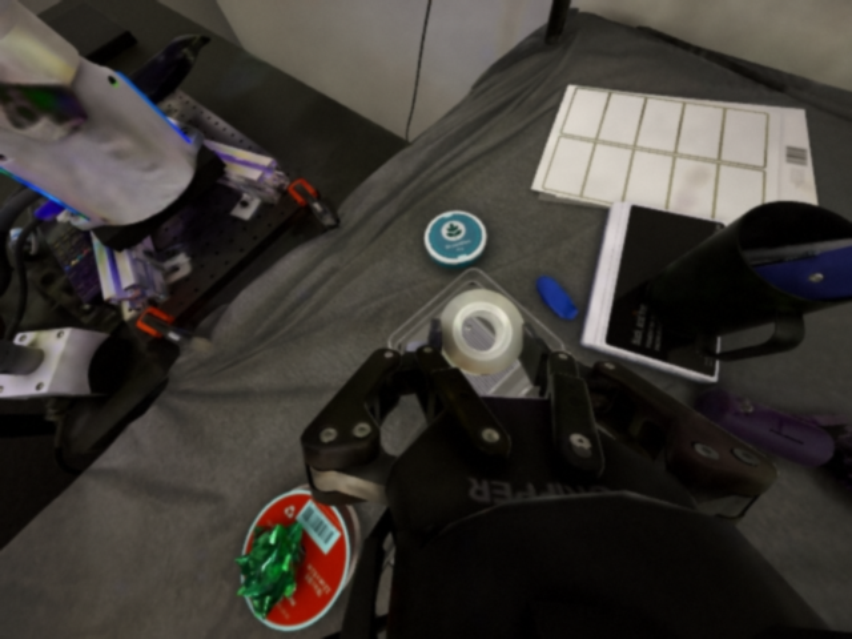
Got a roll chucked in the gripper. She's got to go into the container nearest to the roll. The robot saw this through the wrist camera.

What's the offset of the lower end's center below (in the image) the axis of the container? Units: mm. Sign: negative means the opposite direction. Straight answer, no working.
-1.8
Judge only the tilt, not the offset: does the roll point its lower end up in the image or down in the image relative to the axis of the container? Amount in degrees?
6° up
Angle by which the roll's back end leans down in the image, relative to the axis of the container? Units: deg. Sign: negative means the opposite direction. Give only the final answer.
6
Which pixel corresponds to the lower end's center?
(476, 335)
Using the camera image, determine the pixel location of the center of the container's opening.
(473, 344)
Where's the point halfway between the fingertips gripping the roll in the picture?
(478, 332)
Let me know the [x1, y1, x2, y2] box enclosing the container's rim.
[386, 266, 567, 442]
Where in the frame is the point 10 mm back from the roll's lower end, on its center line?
(479, 332)
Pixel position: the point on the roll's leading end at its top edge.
(474, 297)
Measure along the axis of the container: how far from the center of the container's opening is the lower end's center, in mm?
Can't tell exactly from nearly end-on: roughly 8 to 29 mm. A look from the side would help.
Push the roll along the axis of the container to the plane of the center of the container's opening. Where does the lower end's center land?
(474, 342)
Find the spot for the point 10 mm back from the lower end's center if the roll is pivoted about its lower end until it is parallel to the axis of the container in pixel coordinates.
(477, 331)
